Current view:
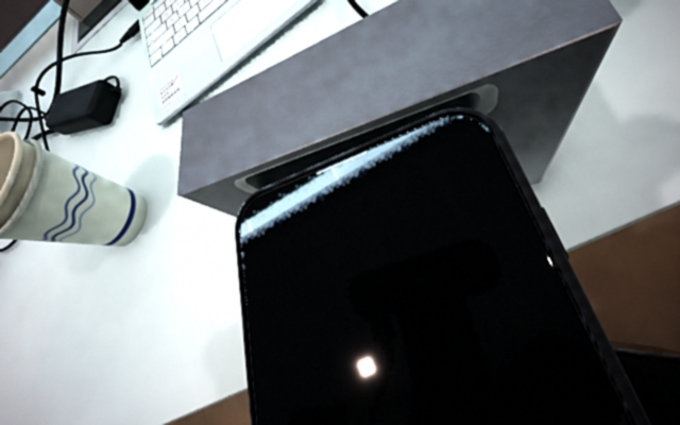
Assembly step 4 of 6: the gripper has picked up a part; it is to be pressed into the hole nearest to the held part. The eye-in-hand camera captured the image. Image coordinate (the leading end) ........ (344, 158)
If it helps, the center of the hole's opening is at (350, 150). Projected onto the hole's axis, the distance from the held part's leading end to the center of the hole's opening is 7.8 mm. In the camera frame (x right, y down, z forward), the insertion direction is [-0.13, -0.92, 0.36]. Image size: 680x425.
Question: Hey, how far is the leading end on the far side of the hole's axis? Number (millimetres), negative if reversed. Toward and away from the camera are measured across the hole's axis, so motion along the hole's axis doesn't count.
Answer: -8.6
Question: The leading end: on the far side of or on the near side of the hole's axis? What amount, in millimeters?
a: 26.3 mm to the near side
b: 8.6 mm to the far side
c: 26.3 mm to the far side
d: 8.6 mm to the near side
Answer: d
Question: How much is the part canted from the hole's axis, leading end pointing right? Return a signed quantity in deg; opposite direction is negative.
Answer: -4
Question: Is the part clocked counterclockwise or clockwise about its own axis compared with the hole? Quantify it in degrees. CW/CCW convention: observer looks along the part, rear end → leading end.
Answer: 0 deg
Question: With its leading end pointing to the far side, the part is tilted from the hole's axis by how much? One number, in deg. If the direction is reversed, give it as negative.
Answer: 0
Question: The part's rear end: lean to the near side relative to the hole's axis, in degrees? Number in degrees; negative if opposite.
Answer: 0
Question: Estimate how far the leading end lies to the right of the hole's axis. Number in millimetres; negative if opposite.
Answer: -2.4
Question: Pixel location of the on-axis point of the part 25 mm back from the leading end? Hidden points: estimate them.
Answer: (363, 236)
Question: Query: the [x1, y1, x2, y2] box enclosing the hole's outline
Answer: [248, 93, 480, 190]
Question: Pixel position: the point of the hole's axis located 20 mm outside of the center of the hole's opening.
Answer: (360, 204)
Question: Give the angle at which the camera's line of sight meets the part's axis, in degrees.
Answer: 59
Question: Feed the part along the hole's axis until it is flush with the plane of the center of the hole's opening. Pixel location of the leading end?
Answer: (340, 136)
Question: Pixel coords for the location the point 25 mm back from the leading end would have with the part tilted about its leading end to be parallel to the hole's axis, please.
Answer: (357, 237)
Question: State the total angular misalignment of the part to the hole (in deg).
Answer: 4
